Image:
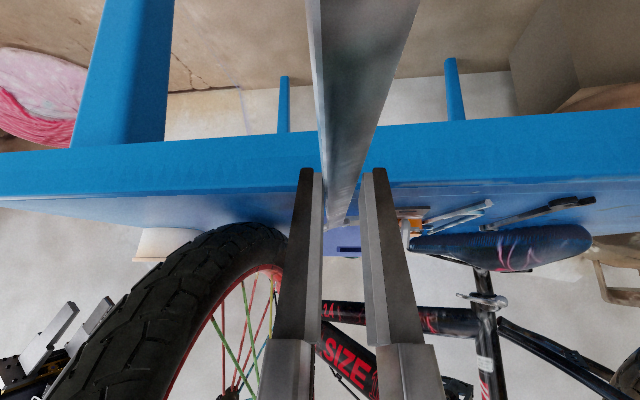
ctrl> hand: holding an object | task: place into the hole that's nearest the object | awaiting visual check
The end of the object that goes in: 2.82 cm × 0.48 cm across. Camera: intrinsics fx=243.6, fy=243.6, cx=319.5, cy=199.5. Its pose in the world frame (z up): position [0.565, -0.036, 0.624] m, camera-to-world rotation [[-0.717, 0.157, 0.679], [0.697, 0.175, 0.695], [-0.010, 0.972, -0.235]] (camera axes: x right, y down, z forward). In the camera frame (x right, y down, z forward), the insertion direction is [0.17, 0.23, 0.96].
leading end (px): [334, 227]
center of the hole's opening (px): [350, 249]
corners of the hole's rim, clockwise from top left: [336, 246], [364, 246], [364, 252], [336, 252]
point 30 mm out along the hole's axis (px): [348, 247]
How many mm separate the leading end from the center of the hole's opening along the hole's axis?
Can't tell exactly from nearly end-on: about 23 to 51 mm. A look from the side would help.
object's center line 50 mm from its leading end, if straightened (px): [326, 218]
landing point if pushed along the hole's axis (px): [339, 232]
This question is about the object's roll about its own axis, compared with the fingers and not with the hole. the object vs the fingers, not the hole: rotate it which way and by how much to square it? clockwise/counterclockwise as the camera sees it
clockwise, 16°
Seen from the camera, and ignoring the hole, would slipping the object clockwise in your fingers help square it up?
Yes
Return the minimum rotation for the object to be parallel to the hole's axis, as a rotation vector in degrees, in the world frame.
[1, -1, 8]
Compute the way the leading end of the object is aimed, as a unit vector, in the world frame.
[0.66, 0.75, -0.02]
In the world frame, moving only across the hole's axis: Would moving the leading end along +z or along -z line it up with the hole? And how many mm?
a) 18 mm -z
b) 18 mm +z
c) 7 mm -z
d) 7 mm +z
b
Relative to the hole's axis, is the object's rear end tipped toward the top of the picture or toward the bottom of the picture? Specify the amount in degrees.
down, 1°
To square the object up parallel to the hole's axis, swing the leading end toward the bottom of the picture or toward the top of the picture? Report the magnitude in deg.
down, 1°
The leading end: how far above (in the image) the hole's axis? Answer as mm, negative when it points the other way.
18
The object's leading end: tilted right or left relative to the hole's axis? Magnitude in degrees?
left, 8°
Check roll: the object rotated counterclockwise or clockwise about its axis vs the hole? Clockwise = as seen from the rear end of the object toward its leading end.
counterclockwise
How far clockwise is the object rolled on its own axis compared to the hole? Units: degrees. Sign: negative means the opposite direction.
-16
